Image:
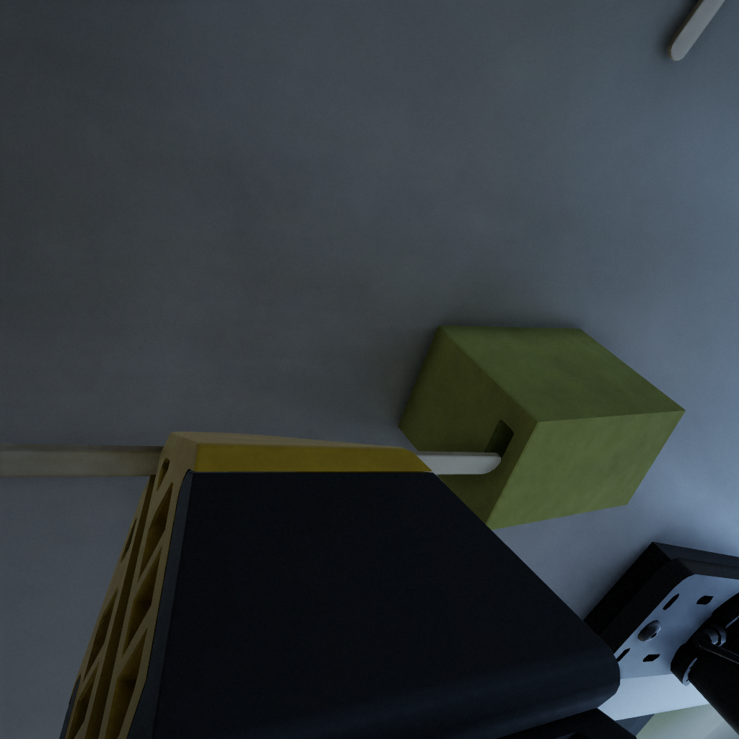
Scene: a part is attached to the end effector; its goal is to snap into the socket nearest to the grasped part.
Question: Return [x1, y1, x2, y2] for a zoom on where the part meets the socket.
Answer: [430, 370, 580, 520]
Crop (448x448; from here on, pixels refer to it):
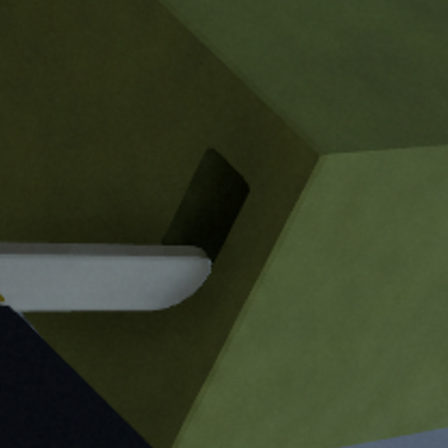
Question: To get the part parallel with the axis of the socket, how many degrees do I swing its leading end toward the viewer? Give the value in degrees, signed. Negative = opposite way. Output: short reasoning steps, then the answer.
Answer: If it were straight, the part would be seen about 47° from end-on
It's seen about 43° from end-on
Its rear end leans 47 - 43 = 4° toward the viewer, so its leading end points away from the viewer
Answer: 4
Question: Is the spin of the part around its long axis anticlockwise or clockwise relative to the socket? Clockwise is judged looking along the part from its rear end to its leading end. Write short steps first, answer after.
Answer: Across its leading end, its midline runs from (195, 272) to (203, 285)
Matched to the socket, that would run from (194, 273) to (204, 283)
So it's rolled about 10° clockwise
Answer: Clockwise
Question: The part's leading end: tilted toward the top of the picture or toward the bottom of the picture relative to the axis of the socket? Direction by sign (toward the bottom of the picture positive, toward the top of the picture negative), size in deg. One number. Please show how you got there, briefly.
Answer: Leading end at (199, 278)
10 mm back along its center line: (106, 277)
If it were straight, that would be at (102, 290)
The difference has a component of 11.6 px toward the top of the picture
At about 13.47 px/mm, that's 11.6 / 13.47 = 0.9 mm
Its rear end leans asin(0.9 / 10) = 5° that way, so its leading end points toward the bottom of the picture
Answer: 5
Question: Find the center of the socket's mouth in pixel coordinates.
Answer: (203, 218)
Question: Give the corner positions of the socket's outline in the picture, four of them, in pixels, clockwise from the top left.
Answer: (209, 142), (252, 186), (198, 294), (157, 249)
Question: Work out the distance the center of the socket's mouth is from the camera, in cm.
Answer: 17.5 cm
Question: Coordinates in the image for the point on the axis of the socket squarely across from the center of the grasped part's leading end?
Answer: (192, 220)
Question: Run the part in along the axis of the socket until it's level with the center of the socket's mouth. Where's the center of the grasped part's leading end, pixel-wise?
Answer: (210, 277)
